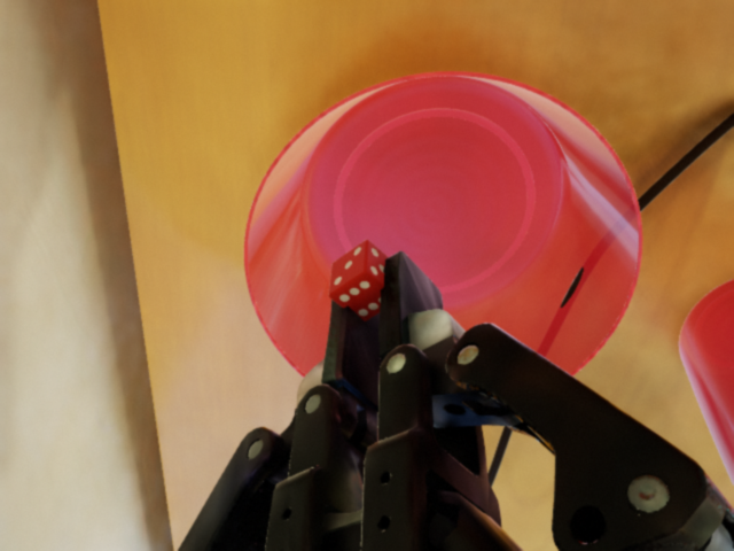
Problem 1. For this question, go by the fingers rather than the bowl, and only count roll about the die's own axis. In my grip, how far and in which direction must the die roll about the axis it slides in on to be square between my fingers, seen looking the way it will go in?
5° clockwise
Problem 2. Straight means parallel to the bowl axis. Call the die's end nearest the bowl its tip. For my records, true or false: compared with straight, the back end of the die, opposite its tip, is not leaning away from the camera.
False
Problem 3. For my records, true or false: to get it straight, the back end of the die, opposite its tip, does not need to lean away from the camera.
True
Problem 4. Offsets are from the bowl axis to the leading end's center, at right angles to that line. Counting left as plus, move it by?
-22 mm
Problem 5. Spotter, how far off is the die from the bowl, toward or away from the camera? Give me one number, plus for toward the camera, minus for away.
+8 mm
